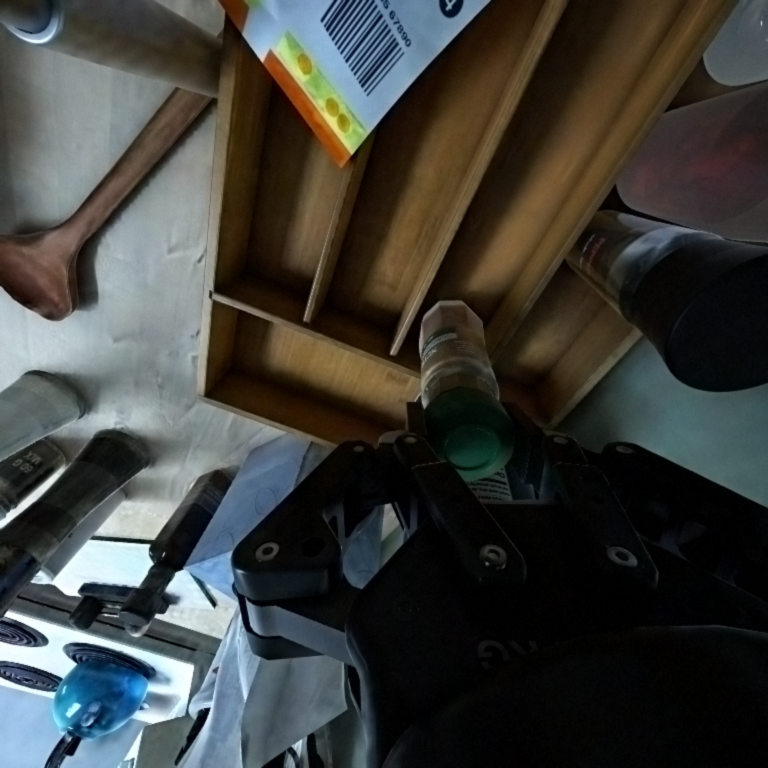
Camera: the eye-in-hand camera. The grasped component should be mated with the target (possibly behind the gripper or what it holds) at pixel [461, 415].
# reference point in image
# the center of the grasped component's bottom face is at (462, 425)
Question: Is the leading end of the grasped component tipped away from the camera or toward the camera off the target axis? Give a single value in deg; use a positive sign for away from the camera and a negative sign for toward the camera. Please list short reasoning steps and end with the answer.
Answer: If it were straight, the grasped component would be seen about 40° from end-on
It's seen about 35° from end-on
Its tail end leans 40 - 35 = 5° toward the camera, so its leading end points away from the camera
Answer: 5

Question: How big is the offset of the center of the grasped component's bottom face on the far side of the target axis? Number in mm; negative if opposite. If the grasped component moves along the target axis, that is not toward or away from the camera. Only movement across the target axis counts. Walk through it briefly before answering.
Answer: Leading end at (462, 425), target at (461, 415)
Gap along the axis ≈ 10.2 mm
Pushed straight on, it lands at (460, 412)
Its miss has a component of 3.1 px toward the camera
Scale that way ≈ 1.58 px/mm
Offset = 3.1 / 1.58 = 2.0 mm
Answer: -2.0

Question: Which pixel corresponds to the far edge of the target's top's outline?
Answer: (465, 441)

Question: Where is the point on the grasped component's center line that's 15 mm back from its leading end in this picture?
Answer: (468, 444)

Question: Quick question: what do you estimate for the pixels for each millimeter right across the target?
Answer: 2.0

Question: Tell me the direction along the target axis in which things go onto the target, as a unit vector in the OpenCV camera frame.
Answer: [0.11, -0.55, 0.83]

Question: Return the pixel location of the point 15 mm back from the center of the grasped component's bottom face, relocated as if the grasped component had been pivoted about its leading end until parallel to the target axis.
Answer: (465, 448)

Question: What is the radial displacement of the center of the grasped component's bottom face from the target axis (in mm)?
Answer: 2.0 mm
